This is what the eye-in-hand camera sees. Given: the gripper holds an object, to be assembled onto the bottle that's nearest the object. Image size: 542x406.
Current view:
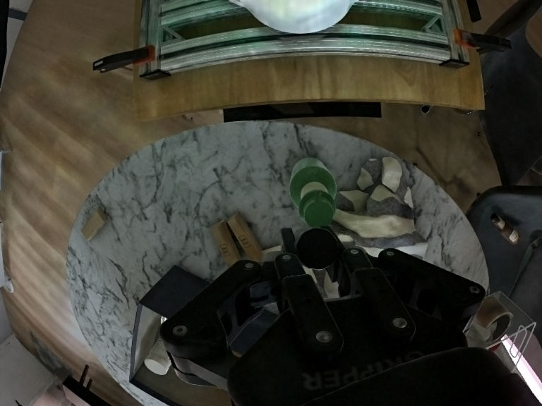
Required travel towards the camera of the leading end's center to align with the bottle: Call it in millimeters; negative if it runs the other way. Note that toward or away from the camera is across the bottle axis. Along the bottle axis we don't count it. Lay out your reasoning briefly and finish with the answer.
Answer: Leading end at [312, 248], bottle at [318, 215]
Gap along the axis ≈ 33.8 mm
Pushed straight on, it lands at [310, 227]
Its miss has a component of 11.1 px away from the camera
Scale that way ≈ 1.36 px/mm
Offset = 11.1 / 1.36 = 8.2 mm
So: 8.2

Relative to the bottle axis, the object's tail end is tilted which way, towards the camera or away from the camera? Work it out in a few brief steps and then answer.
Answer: Leading end at [312, 248]
10 mm back along its center line: [315, 249]
If it were straight, that would be at [313, 256]
The difference has a component of 6.3 px towards the camera
At about 1.65 px/mm, that's 6.3 / 1.65 = 3.8 mm
Its tail end leans asin(3.8 / 10) = 22° that way, so its leading end points away from the camera
So: towards

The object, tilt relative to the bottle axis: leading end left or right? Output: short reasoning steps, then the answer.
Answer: Leading end at [312, 248]
10 mm back along its center line: [315, 249]
If it were straight, that would be at [313, 256]
The difference has a component of 3.7 px right
At about 1.85 px/mm, that's 3.7 / 1.85 = 2.0 mm
Its tail end leans asin(2.0 / 10) = 12° that way, so its leading end points left
So: left
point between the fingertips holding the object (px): [305, 240]
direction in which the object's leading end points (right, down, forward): [-0.02, 0.16, 0.99]
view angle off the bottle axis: 19°
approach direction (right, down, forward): [0.11, -0.26, 0.96]
